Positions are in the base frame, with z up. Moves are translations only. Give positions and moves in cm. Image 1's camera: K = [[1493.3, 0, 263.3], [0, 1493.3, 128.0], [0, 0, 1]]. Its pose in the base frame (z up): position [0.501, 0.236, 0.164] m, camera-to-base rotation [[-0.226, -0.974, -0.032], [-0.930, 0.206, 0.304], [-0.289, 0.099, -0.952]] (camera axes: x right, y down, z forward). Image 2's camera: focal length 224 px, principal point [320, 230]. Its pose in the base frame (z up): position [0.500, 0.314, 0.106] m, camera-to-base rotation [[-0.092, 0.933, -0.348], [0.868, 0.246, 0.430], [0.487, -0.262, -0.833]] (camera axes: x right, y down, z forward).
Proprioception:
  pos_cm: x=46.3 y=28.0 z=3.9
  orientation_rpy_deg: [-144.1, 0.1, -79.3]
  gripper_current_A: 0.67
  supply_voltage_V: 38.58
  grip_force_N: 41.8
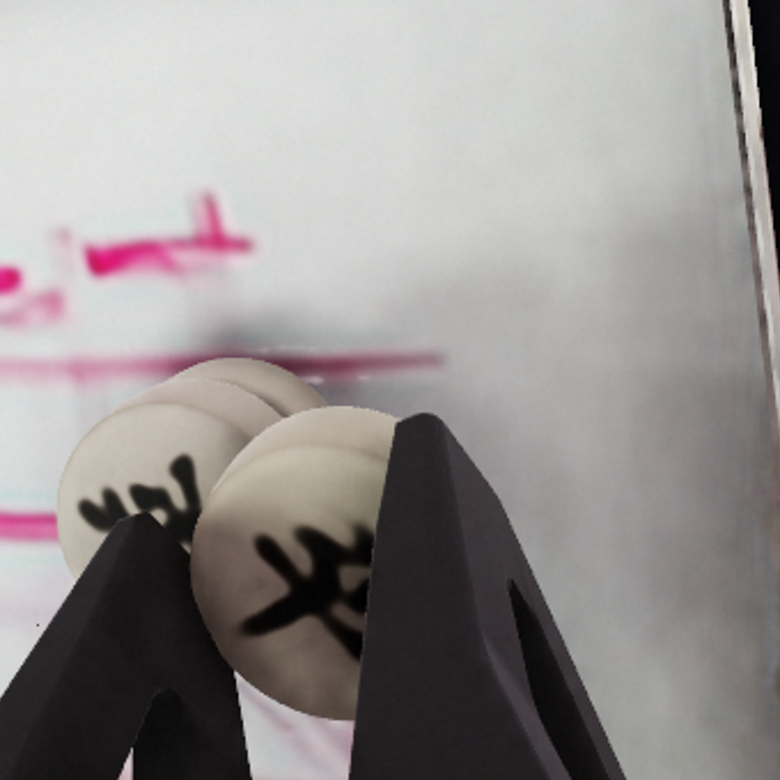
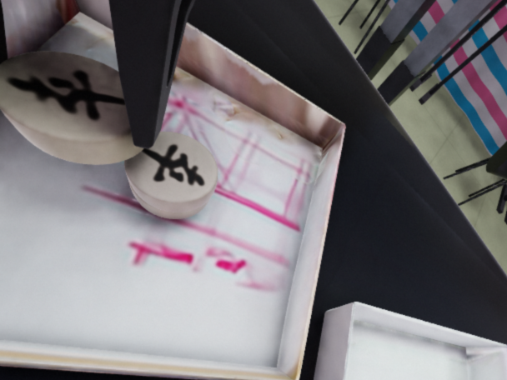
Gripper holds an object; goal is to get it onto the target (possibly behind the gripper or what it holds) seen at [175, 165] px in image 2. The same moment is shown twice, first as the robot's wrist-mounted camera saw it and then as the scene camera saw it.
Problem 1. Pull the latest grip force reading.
41.8 N

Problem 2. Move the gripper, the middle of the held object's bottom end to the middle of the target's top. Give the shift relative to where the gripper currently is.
x=0.2 y=2.0 z=-0.5

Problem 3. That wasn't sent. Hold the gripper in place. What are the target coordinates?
x=46.3 y=28.0 z=3.9
